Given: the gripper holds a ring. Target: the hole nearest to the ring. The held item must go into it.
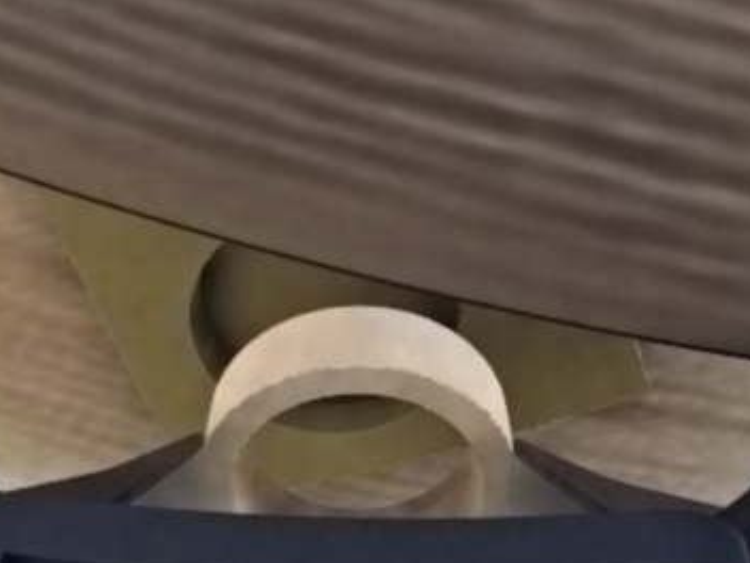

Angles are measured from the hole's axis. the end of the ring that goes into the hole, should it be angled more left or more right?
right
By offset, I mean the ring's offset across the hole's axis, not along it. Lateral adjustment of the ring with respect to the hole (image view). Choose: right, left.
Left
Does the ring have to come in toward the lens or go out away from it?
out
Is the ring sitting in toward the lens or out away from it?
in
